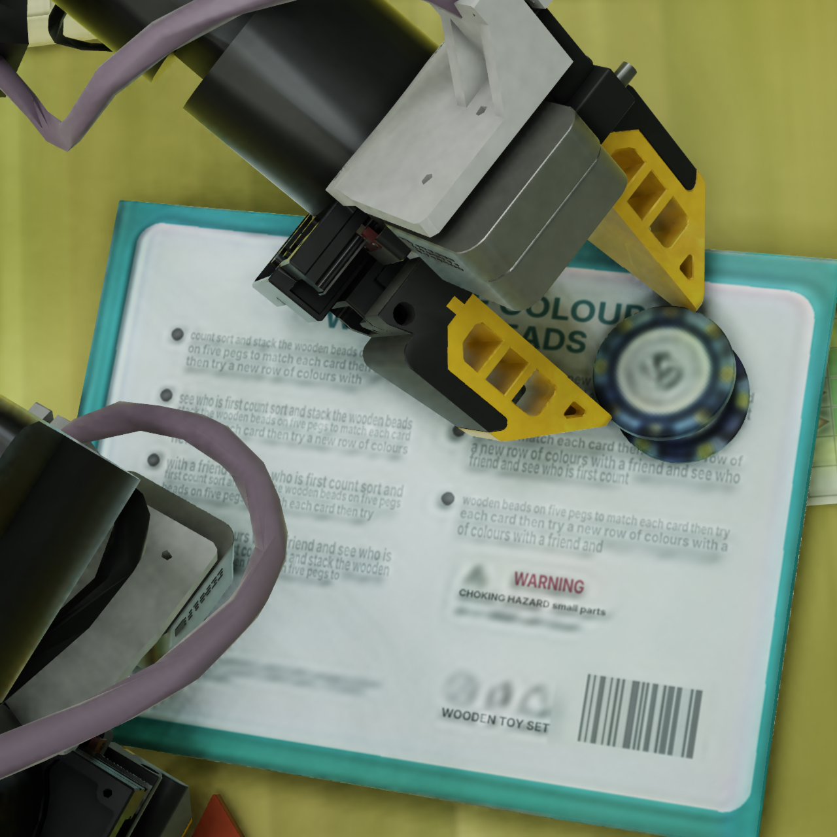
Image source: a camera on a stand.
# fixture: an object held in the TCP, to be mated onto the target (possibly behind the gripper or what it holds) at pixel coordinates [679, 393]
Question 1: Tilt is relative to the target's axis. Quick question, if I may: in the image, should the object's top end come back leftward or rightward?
It should come back 8° rightward.
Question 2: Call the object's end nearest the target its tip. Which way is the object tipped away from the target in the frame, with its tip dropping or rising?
dropping
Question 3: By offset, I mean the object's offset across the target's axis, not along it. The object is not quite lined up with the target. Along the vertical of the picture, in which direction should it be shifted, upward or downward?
Downward
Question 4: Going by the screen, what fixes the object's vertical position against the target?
Bring it lower
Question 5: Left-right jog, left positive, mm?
-4.0 mm
